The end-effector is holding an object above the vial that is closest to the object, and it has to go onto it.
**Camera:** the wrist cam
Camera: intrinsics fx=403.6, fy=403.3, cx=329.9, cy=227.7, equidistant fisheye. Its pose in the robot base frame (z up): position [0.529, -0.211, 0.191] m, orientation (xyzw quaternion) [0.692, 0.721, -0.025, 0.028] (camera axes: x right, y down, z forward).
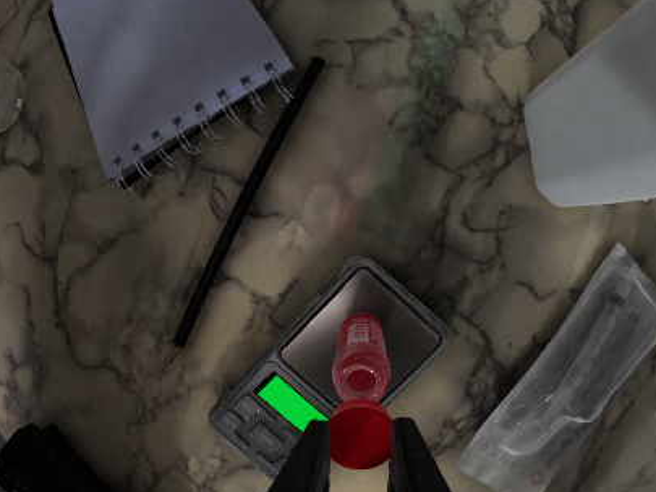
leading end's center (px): [360, 424]
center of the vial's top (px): [361, 384]
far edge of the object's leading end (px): [360, 450]
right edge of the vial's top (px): [387, 383]
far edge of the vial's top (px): [360, 407]
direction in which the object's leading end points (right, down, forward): [0.08, 0.02, 1.00]
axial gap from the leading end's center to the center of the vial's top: 1.7 cm
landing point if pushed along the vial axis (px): [360, 398]

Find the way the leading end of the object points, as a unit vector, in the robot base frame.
[0.03, 0.00, -1.00]

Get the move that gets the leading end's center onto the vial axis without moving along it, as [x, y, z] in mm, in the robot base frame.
[-5.0, -0.3, 0.0]

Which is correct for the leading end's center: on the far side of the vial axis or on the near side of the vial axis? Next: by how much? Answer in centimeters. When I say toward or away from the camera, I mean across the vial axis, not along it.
far side, 0.5 cm

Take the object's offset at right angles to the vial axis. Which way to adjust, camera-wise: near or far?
Near.

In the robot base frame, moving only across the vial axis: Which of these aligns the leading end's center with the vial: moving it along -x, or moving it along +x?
-x

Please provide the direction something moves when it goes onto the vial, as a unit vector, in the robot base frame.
[0.00, 0.00, -1.00]
